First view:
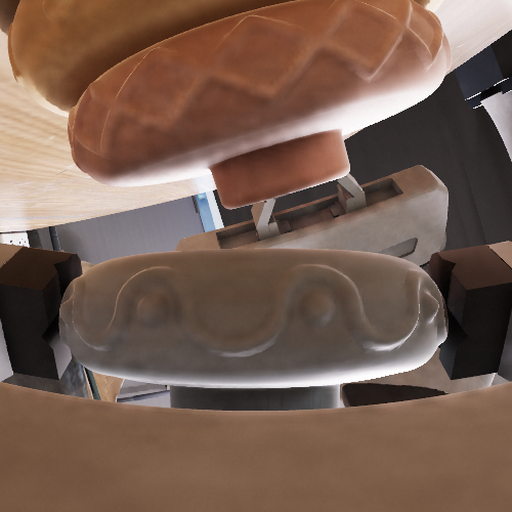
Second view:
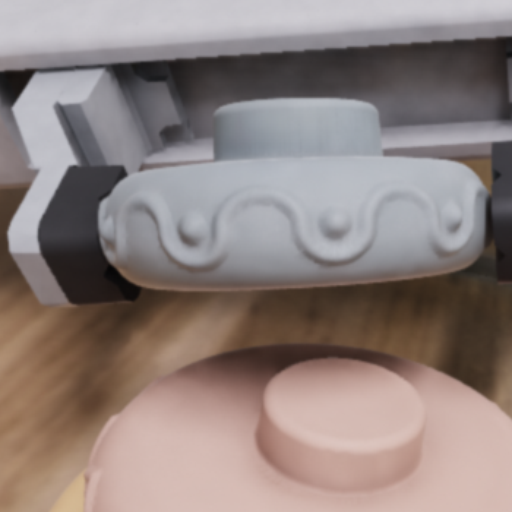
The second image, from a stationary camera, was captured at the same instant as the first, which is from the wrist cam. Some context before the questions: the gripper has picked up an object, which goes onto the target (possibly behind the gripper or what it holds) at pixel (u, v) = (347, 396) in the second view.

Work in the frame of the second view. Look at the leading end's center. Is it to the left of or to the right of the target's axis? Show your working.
Leading end at [307, 275], target at [347, 396]
Gap along the axis ≈ 13.0 mm
Pushed straight on, it lands at [299, 344]
Its miss has a component of 55.0 px left
Scale that way ≈ 6.21 px/mm
Offset = 55.0 / 6.21 = 8.9 mm
=> Left
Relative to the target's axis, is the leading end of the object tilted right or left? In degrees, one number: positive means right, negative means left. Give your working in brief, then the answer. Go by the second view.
Leading end at [307, 275]
20 mm back along its center line: [299, 150]
If it were straight, that would be at [322, 158]
The difference has a component of 26.2 px left
At about 6.53 px/mm, that's 26.2 / 6.53 = 4.0 mm
Its back end leans asin(4.0 / 20) = 12° that way, so its leading end points right
=> 12
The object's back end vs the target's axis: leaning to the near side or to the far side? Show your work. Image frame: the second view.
If it were straight, the object would be seen about 64° from end-on
It's seen about 86° from end-on
Its back end leans 86 - 64 = 22° to the far side, so its leading end points to the near side
=> Far side
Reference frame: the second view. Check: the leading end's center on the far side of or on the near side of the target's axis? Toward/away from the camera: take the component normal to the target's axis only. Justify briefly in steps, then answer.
The second view: leading end at [307, 275], target at [347, 396]
The first view: leading end at [253, 281], target at [288, 193]
Let g be the gap along the axis, d the offset away from the second view's camera, and s the offset to the right in the second view
s ≈ -8.9 mm
In the second view it looks 18.4 mm out along the axis: 0.84 g + 0.54 d + 0.02 s = 18.4
In the first view it looks 13.1 mm out along the axis: 1.0 g + 0.01 d = 13.1
Solving: g = 13.0 mm, d = 14.2 mm
=> Far side
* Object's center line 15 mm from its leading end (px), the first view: [254, 368]
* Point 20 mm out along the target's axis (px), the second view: [365, 282]
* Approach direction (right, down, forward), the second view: [-0.20, 0.87, 0.45]
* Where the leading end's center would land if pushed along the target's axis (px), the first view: [232, 209]
